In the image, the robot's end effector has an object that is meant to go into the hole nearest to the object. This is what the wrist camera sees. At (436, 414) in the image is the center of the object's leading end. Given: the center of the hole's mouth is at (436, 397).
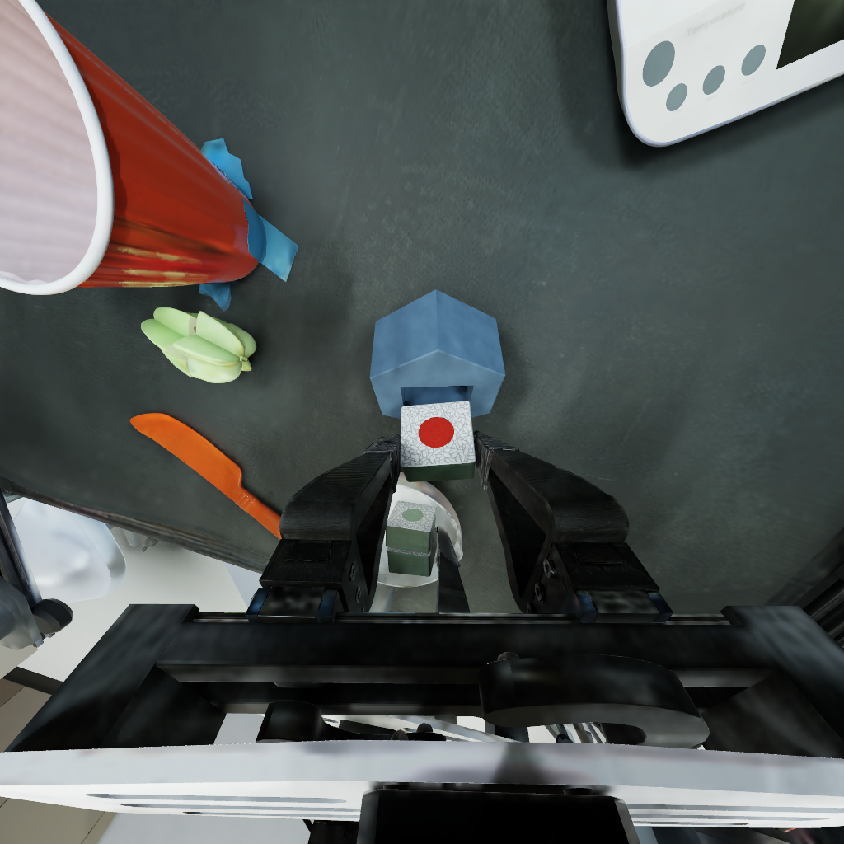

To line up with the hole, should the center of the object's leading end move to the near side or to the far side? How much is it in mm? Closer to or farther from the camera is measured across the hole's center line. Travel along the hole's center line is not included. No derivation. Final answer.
5 mm to the near side

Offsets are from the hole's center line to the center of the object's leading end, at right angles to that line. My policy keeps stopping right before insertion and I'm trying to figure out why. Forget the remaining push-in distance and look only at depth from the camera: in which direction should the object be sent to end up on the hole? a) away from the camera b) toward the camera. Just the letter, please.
b

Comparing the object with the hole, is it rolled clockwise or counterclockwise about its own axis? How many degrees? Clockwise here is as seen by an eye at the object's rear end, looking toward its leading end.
5 deg counterclockwise

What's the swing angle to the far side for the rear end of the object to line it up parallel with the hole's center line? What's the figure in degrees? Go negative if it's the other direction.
7

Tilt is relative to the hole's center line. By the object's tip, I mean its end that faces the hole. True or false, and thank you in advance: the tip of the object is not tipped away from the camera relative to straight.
False

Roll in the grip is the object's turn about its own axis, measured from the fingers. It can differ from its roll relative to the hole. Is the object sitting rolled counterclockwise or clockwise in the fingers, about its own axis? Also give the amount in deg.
6 deg counterclockwise
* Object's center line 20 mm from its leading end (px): (437, 444)
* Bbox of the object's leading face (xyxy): [401, 400, 469, 426]
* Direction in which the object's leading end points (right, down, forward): [0.01, -0.83, 0.56]
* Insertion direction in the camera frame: [0.00, -0.89, 0.45]
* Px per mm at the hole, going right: 1.7
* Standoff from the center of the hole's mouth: 8 mm
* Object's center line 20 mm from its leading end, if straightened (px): (437, 446)
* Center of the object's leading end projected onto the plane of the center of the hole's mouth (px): (436, 402)
